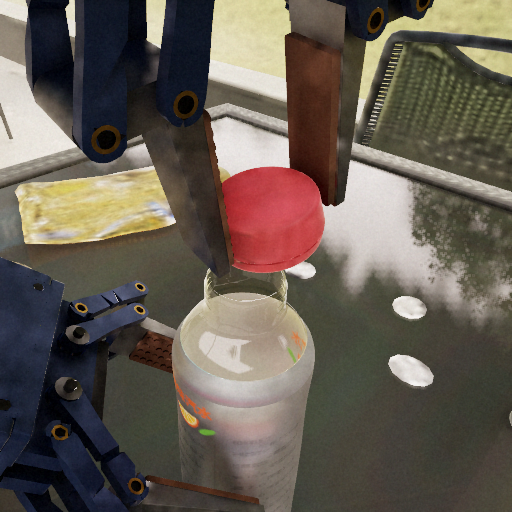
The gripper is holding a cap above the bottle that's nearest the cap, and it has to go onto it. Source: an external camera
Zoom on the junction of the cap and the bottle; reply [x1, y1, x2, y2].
[170, 160, 370, 360]
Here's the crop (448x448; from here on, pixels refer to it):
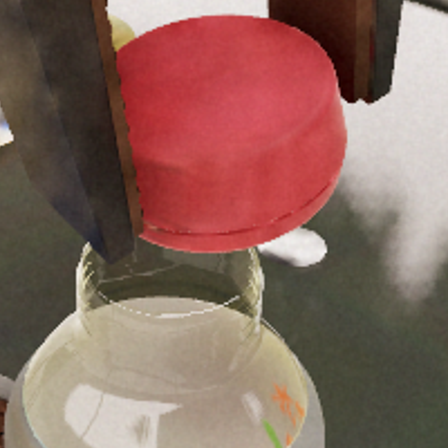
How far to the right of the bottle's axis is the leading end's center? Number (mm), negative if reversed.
7.5
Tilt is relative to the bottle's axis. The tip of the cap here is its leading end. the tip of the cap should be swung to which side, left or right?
left
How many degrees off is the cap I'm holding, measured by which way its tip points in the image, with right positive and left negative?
9°
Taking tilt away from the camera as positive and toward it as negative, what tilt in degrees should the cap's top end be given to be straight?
+9°
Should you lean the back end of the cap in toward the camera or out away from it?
away
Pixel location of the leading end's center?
(221, 172)
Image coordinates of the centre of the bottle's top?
(170, 260)
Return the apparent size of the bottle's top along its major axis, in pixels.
177
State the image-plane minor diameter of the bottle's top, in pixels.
106
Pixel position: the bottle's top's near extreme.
(166, 317)
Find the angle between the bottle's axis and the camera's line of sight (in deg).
53
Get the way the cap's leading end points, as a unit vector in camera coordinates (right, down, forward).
[0.12, 0.72, 0.68]
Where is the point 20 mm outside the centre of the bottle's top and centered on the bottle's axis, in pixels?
(174, 157)
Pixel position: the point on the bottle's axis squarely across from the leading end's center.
(173, 167)
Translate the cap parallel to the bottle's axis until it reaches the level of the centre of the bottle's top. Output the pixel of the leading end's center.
(215, 264)
